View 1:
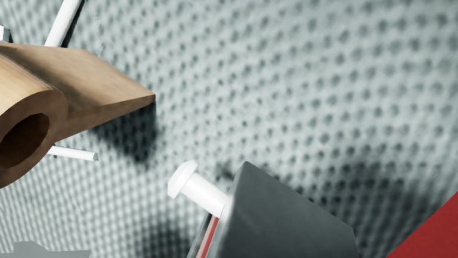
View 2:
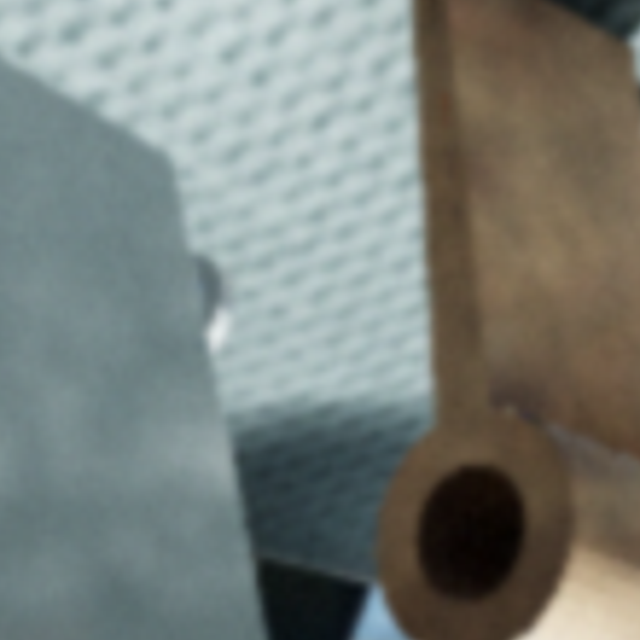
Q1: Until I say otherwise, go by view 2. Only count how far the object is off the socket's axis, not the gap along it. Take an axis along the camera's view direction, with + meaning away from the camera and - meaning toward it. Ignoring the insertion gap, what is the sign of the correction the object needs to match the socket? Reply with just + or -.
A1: -
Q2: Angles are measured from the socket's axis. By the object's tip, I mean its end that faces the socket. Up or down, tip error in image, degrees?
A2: Down 2°
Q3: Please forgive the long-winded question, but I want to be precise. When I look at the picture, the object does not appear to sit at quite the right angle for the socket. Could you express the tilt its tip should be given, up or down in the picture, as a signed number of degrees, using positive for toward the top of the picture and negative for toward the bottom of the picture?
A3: +2°
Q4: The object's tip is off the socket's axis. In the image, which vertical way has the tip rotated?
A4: Down
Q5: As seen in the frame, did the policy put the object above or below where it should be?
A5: Above
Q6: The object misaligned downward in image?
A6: No
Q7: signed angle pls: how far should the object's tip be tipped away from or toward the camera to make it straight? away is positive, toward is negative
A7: -2°
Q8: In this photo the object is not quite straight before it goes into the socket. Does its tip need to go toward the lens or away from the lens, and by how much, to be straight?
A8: Toward the lens, 2°
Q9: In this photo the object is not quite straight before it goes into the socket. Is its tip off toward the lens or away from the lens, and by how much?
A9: Away from the lens, 2°
